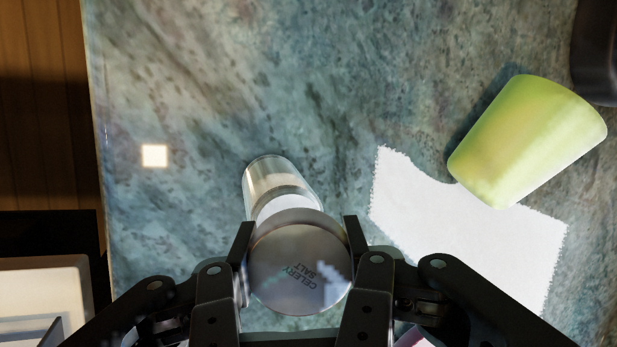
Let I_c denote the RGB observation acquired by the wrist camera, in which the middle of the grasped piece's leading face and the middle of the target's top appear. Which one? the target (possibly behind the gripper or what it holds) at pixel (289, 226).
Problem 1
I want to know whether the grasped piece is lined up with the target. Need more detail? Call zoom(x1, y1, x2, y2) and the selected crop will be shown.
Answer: zoom(210, 110, 420, 320)
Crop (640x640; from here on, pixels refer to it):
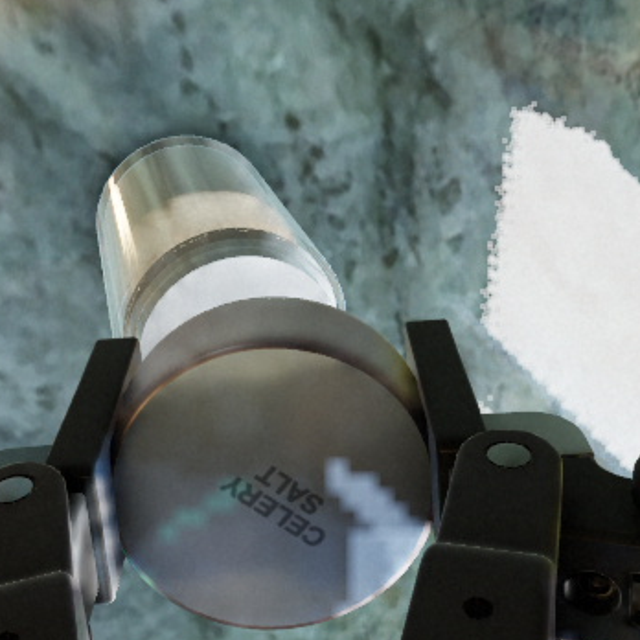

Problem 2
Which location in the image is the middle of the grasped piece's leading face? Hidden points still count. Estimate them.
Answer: [272, 437]

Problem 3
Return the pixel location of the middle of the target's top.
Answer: [243, 354]

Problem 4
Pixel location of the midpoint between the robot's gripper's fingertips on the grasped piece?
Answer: [274, 373]

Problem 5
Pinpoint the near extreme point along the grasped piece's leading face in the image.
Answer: [218, 301]

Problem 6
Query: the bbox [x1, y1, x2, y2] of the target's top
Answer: [128, 247, 350, 455]

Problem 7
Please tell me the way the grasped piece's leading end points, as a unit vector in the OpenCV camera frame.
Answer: [-0.01, -0.28, 0.96]

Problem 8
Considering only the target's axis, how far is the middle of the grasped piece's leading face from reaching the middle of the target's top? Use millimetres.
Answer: 32 mm

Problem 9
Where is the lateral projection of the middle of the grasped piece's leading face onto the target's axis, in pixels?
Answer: [282, 447]

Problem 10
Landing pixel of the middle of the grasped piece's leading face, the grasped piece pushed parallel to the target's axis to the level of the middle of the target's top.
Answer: [235, 346]

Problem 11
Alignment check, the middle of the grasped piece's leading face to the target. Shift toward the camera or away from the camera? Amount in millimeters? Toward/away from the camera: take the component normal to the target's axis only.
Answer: Away, 2 mm

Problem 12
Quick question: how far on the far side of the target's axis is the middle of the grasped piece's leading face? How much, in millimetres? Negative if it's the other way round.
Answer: -2

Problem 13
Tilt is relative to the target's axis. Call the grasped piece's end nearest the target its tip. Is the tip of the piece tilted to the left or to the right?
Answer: The tip is tilted to the right.

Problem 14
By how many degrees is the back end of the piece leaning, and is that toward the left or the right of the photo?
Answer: 12°, toward the left.
